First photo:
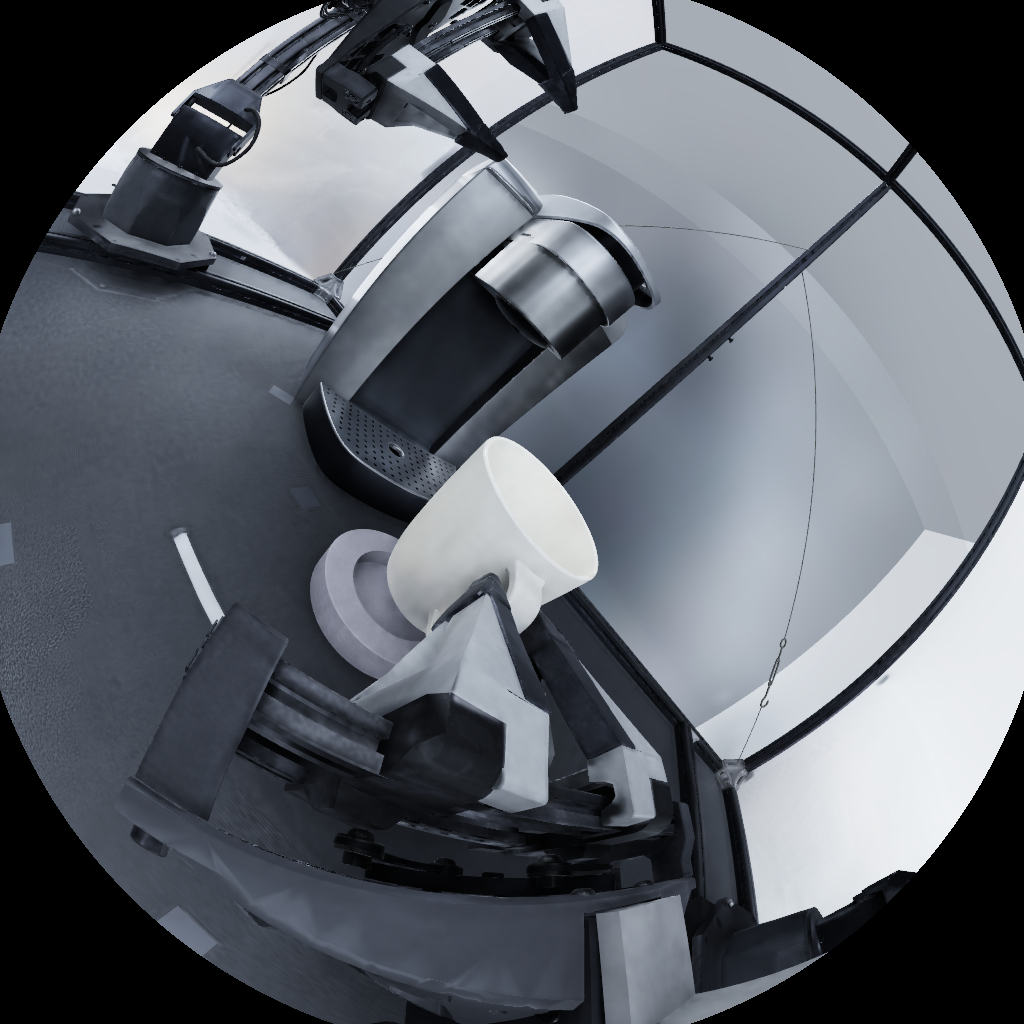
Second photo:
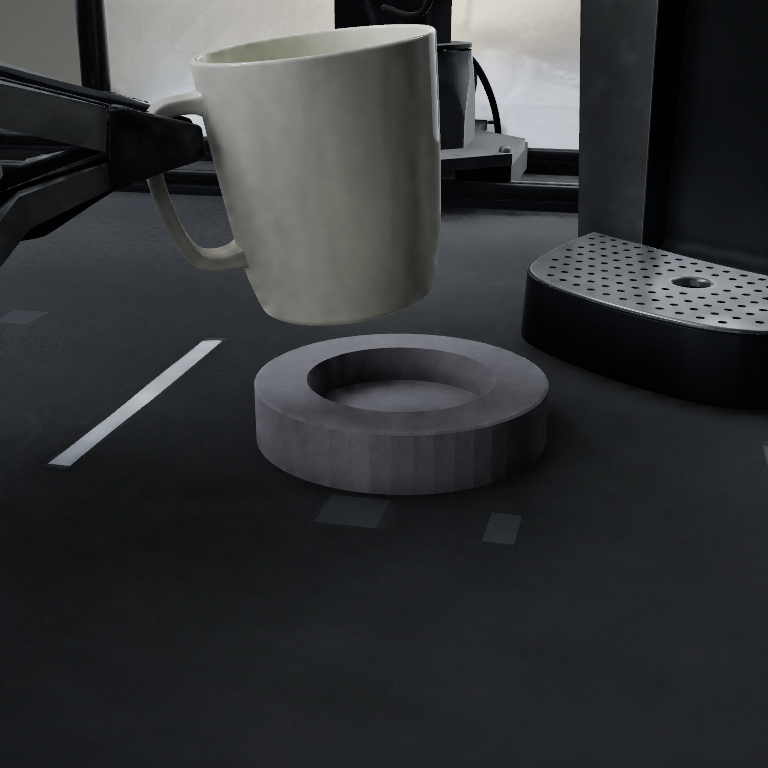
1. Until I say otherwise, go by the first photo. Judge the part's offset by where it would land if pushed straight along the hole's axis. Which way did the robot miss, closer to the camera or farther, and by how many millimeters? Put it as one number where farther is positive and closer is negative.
-18.2 mm

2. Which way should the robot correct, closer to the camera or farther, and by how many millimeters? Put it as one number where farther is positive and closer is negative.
+18.2 mm

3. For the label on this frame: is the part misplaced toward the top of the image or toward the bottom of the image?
Bottom

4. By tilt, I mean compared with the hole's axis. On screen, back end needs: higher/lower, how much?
Higher, 4°

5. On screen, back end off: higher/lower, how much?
Lower, 4°

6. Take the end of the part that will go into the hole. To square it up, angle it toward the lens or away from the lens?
Toward the lens

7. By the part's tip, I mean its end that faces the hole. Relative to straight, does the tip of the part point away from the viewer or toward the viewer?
away

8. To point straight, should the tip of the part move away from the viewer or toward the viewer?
toward
